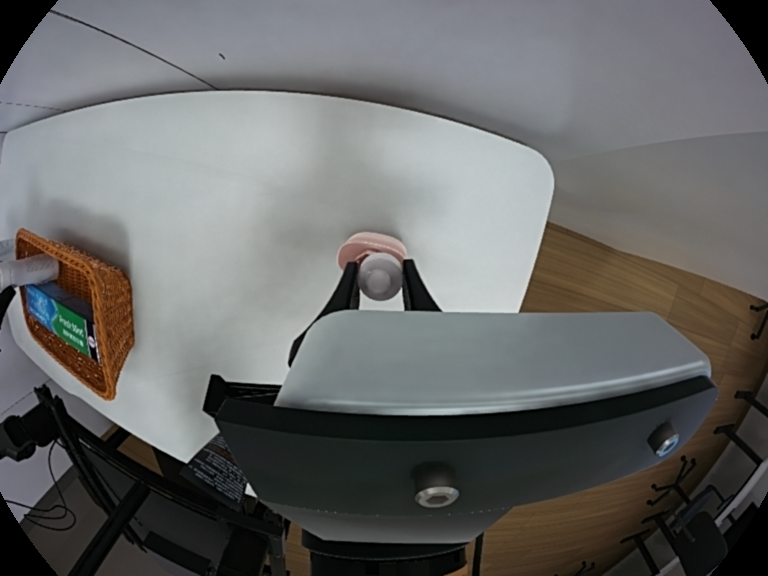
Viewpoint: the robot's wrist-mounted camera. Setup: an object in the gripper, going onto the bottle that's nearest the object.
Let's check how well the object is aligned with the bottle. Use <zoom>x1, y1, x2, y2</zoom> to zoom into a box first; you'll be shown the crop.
<zoom>330, 230, 430, 330</zoom>
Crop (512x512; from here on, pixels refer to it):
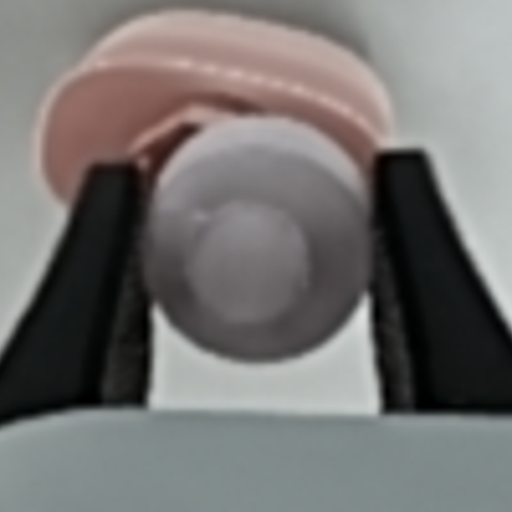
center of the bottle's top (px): [198, 204]
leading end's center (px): [261, 218]
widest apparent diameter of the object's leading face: 218 px
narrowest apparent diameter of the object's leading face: 206 px
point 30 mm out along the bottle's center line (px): [172, 266]
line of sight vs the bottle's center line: 13°
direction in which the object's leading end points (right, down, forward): [0.03, -0.36, 0.93]
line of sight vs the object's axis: 18°
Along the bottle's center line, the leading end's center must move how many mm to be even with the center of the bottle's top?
Can't tell exactly from nearly end-on: probably 0 to 9 mm. A side view would settle it.
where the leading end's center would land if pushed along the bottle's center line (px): [262, 213]
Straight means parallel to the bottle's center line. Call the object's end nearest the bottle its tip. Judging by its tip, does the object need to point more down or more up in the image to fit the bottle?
down
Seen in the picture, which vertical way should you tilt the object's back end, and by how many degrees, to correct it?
Up, 6°
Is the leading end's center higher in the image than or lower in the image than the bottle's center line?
lower
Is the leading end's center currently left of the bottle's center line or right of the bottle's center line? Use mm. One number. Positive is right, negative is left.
+7.6
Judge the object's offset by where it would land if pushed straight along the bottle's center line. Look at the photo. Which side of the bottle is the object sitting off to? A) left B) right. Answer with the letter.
B
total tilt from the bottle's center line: 6°
